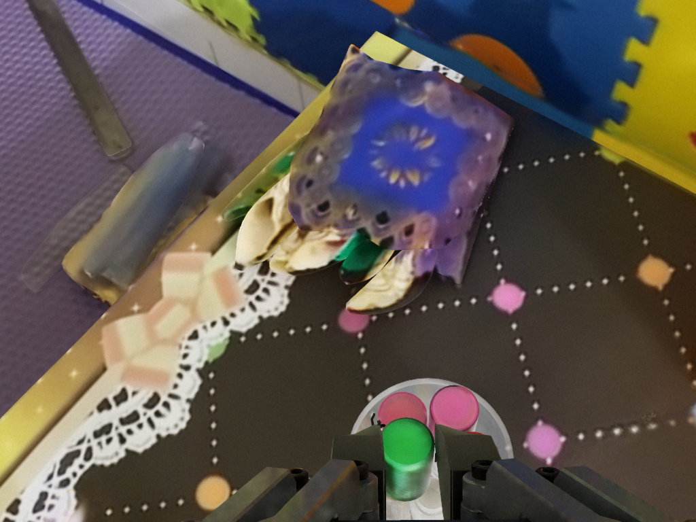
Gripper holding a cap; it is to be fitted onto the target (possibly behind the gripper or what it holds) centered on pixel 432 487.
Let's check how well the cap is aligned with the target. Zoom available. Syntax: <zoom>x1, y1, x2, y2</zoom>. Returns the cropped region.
<zoom>360, 410, 470, 520</zoom>
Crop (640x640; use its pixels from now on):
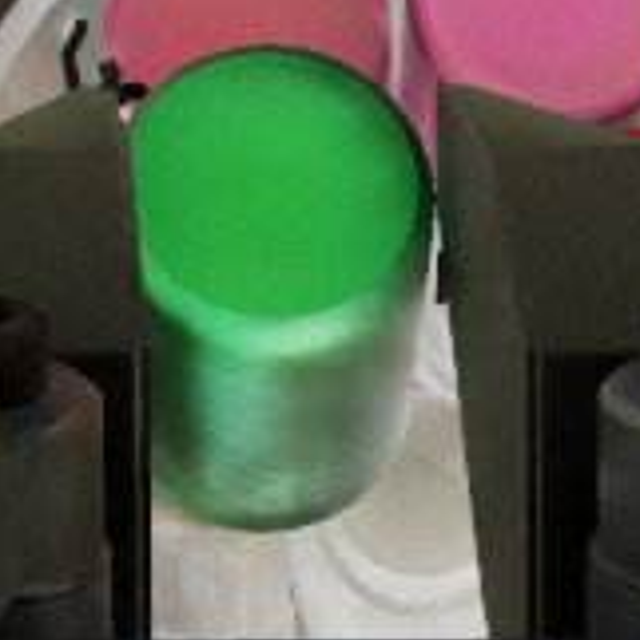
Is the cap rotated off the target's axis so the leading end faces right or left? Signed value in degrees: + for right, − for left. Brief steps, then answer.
Leading end at (257, 385)
20 mm back along its center line: (269, 214)
If it were straight, that would be at (249, 289)
The difference has a component of 22.7 px right
At about 20.23 px/mm, that's 22.7 / 20.23 = 1.1 mm
Its top leans asin(1.1 / 20) = 3° that way, so its leading end points left
Final answer: -3
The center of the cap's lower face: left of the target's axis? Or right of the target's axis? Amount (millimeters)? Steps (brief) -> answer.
Leading end at (257, 385), target at (421, 453)
Gap along the axis ≈ 16.9 mm
Pushed straight on, it lands at (263, 455)
Its miss has a component of 158.1 px left
Scale that way ≈ 17.8 px/mm
Offset = 158.1 / 17.8 = 8.9 mm
Final answer: 8.9 mm left
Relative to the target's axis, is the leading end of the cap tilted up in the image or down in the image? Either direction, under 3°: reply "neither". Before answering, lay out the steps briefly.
Leading end at (257, 385)
20 mm back along its center line: (269, 214)
If it were straight, that would be at (249, 289)
The difference has a component of 77.2 px up in the image
At about 20.0 px/mm, that's 77.2 / 20.0 = 3.9 mm
Its top leans asin(3.9 / 20) = 11° that way, so its leading end points down in the image
Final answer: down
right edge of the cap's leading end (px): (411, 385)
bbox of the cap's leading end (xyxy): [105, 245, 410, 531]
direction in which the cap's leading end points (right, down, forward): [0.03, 0.64, 0.77]
